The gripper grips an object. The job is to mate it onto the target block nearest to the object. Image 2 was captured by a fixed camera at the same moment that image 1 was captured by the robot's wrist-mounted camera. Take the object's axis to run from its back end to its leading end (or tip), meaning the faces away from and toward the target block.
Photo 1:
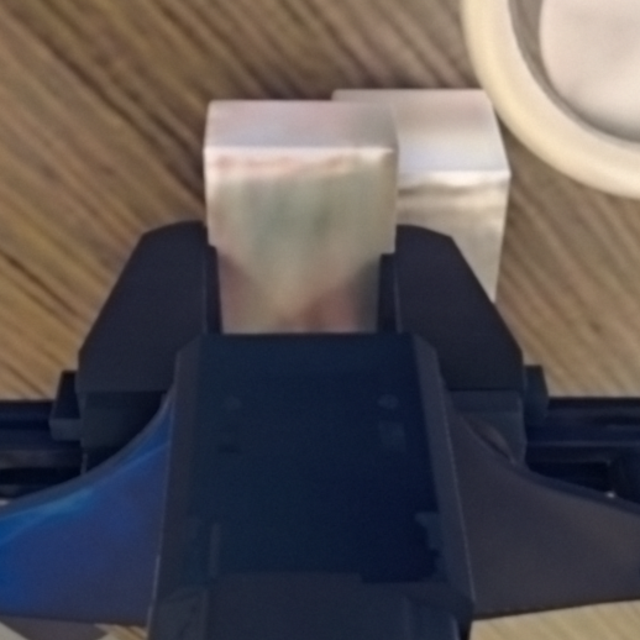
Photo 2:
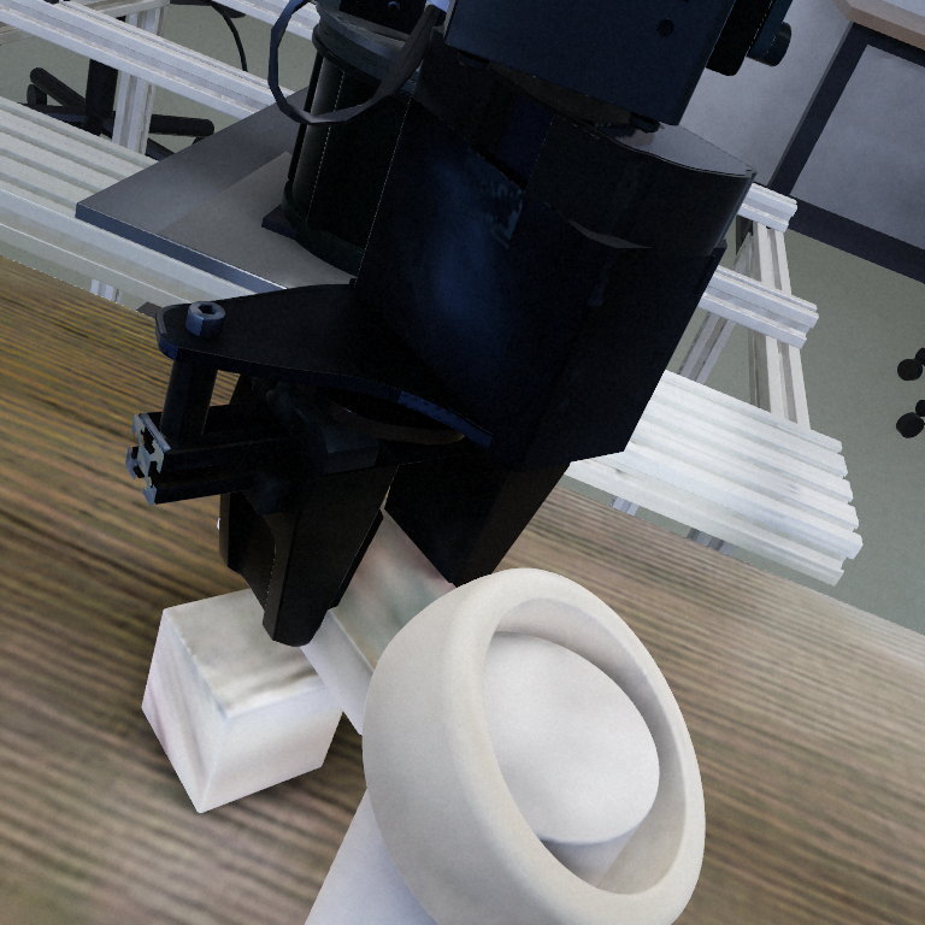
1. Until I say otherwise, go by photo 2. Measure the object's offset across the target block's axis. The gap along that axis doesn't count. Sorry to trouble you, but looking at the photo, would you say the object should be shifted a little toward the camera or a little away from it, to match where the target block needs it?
toward
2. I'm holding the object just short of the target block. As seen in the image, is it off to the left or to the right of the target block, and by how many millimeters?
To the right, 13 mm
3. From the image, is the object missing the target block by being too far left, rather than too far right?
No
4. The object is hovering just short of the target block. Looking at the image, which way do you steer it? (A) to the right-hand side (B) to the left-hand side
B
